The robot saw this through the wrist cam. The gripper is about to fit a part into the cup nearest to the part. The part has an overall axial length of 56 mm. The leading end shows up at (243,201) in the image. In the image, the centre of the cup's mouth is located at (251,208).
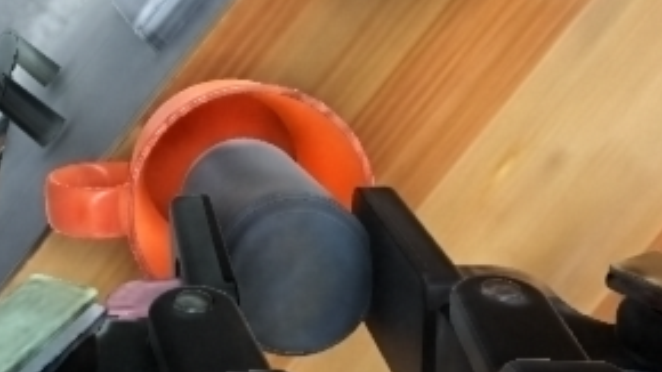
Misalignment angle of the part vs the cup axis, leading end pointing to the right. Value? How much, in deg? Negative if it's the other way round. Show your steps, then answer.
Leading end at (243,201)
50 mm back along its center line: (292,271)
If it were straight, that would be at (306,287)
The difference has a component of 14.1 px to the left
At about 5.94 px/mm, that's 14.1 / 5.94 = 2.4 mm
Its back end leans asin(2.4 / 50) = 3° that way, so its leading end points to the right
Answer: 3
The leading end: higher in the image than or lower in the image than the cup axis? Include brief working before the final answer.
Leading end at (243,201), cup at (251,208)
Gap along the axis ≈ 9.3 mm
Pushed straight in, it lands at (234,189)
Its miss has a component of 19.4 px toward the top of the picture
Scale that way ≈ 4.25 px/mm
Offset = 19.4 / 4.25 = 4.6 mm
Answer: Higher
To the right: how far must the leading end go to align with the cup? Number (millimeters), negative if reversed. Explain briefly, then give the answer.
Leading end at (243,201), cup at (251,208)
Gap along the axis ≈ 9.3 mm
Pushed straight in, it lands at (234,189)
Its miss has a component of 17.5 px to the left
Scale that way ≈ 4.32 px/mm
Offset = 17.5 / 4.32 = 4.1 mm
Answer: 4.1
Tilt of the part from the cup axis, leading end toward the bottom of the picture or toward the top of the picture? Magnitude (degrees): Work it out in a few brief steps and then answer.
Leading end at (243,201)
50 mm back along its center line: (292,271)
If it were straight, that would be at (306,287)
The difference has a component of 15.8 px toward the top of the picture
At about 5.81 px/mm, that's 15.8 / 5.81 = 2.7 mm
Its back end leans asin(2.7 / 50) = 3° that way, so its leading end points toward the bottom of the picture
Answer: 3° down
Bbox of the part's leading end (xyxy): [179, 137, 307, 264]
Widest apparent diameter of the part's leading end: 128 px
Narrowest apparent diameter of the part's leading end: 126 px
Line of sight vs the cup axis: 21°
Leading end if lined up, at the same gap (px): (261,221)
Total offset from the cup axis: 6.1 mm
